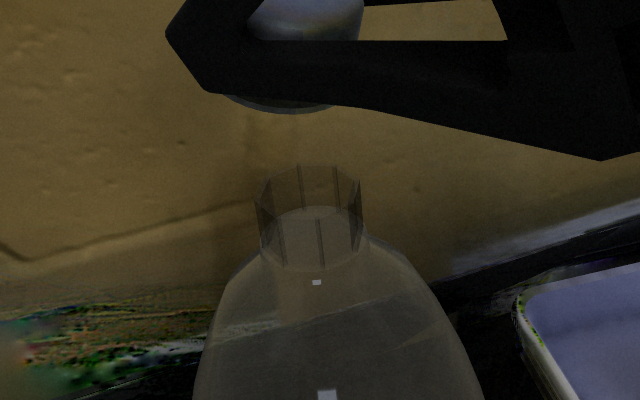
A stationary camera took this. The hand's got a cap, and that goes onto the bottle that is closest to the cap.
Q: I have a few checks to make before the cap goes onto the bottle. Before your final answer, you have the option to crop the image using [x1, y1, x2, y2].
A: [110, 0, 450, 340]
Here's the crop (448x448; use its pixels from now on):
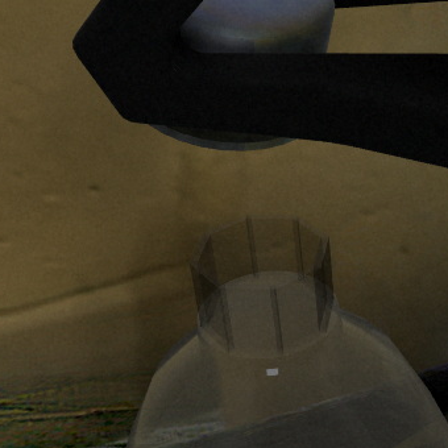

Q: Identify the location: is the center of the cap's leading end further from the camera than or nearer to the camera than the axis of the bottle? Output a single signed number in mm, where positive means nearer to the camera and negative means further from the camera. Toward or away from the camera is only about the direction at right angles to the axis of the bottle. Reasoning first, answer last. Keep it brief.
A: Leading end at (225, 86), bottle at (259, 249)
Gap along the axis ≈ 33.6 mm
Pushed straight on, it lands at (249, 259)
Its miss has a component of 8.3 px nearer to the camera
Scale that way ≈ 3.1 px/mm
Offset = 8.3 / 3.1 = 2.7 mm
=> 2.7

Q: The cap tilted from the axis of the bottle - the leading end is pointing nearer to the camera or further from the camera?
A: Further

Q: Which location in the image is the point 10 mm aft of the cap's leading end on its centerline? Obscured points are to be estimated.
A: (231, 31)

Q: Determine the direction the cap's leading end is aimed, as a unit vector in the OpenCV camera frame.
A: [-0.13, 0.70, 0.70]

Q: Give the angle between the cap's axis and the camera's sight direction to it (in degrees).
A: 55

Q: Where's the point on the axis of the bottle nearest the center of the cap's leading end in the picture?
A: (237, 77)
